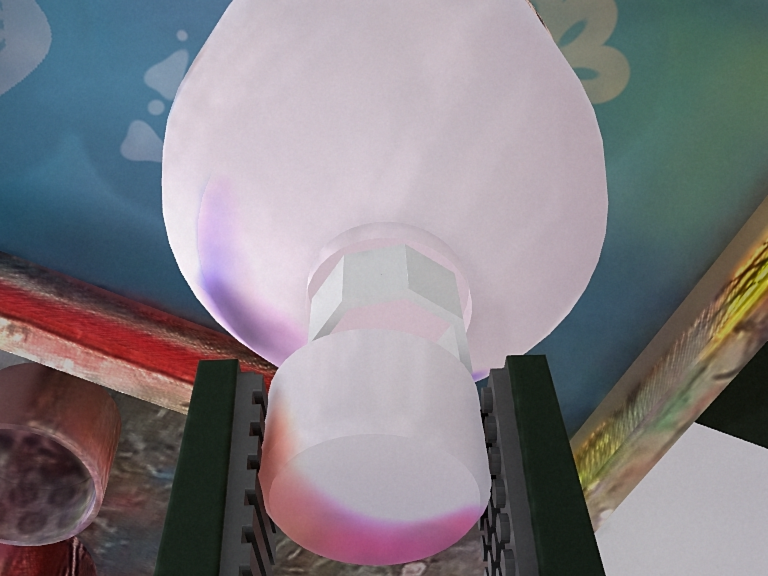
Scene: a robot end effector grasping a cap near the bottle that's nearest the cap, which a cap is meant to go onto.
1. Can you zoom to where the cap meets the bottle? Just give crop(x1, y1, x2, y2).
crop(160, 236, 500, 576)
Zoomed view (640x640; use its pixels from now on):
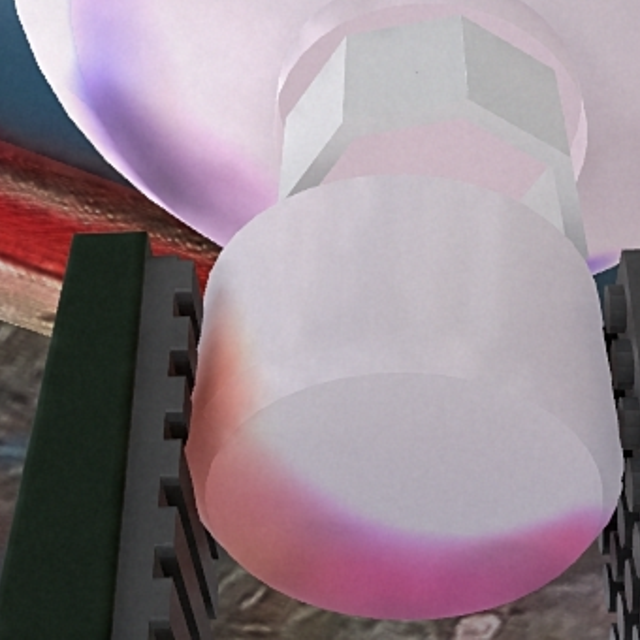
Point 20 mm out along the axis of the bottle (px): (444, 428)

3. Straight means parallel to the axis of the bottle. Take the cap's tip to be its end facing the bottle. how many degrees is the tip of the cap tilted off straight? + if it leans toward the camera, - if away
+6°

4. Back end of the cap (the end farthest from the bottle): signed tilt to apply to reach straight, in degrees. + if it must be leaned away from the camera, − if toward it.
-6°
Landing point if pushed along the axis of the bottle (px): (402, 275)

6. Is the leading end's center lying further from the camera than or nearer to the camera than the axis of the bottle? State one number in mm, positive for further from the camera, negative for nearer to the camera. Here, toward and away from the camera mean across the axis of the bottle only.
3.7

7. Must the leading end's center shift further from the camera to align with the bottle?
No
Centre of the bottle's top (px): (435, 233)
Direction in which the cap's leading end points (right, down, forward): [-0.03, -0.60, 0.80]
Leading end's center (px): (403, 320)

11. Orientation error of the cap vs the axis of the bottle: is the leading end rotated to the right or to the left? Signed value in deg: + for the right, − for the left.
0
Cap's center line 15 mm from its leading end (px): (407, 492)
